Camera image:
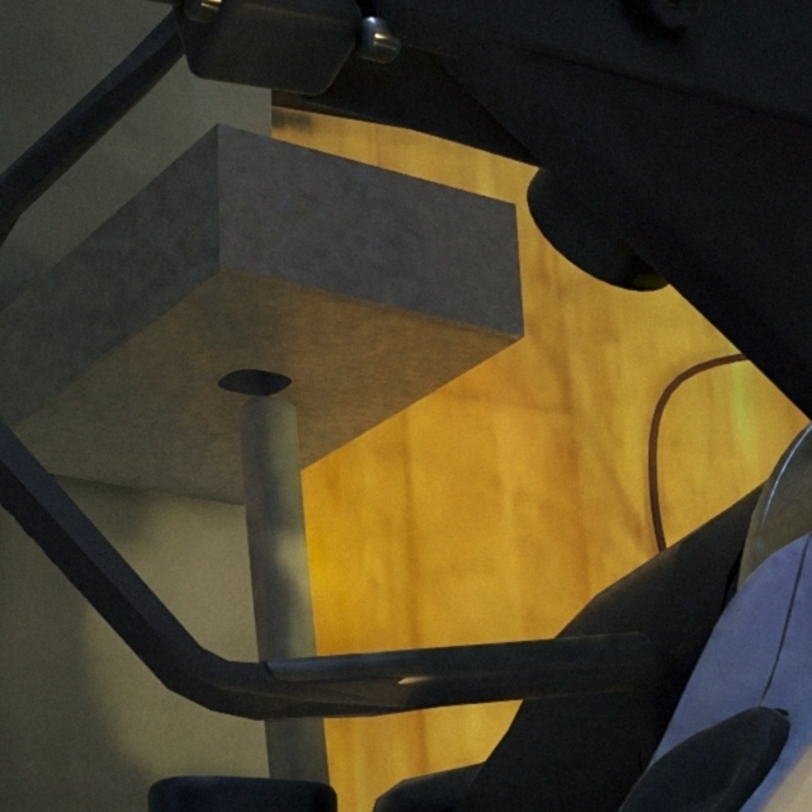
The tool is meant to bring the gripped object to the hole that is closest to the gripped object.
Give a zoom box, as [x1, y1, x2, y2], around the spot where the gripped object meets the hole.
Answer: [160, 330, 410, 580]
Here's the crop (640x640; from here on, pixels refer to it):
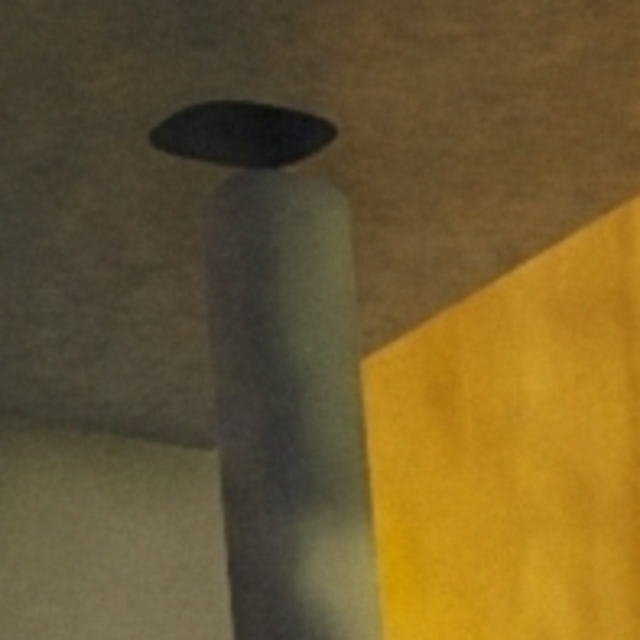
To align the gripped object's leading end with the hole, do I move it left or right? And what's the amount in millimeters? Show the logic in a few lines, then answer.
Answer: Leading end at (271, 195), hole at (242, 135)
Gap along the axis ≈ 5.4 mm
Pushed straight in, it lands at (270, 129)
Its miss has a component of 27.8 px right
Scale that way ≈ 13.05 px/mm
Offset = 27.8 / 13.05 = 2.1 mm
Answer: 2.1 mm left
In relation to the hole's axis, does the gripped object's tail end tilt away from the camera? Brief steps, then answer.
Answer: If it were straight, the gripped object would be seen about 68° from end-on
It's seen about 61° from end-on
Its tail end leans 68 - 61 = 7° toward the camera, so its leading end points away from the camera
Answer: no
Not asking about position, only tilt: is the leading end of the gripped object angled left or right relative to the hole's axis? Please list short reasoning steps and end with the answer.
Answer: Leading end at (271, 195)
20 mm back along its center line: (290, 427)
If it were straight, that would be at (277, 442)
The difference has a component of 13.9 px right
At about 13.37 px/mm, that's 13.9 / 13.37 = 1.0 mm
Its tail end leans asin(1.0 / 20) = 3° that way, so its leading end points left
Answer: left
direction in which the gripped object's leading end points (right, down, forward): [-0.10, -0.87, 0.48]
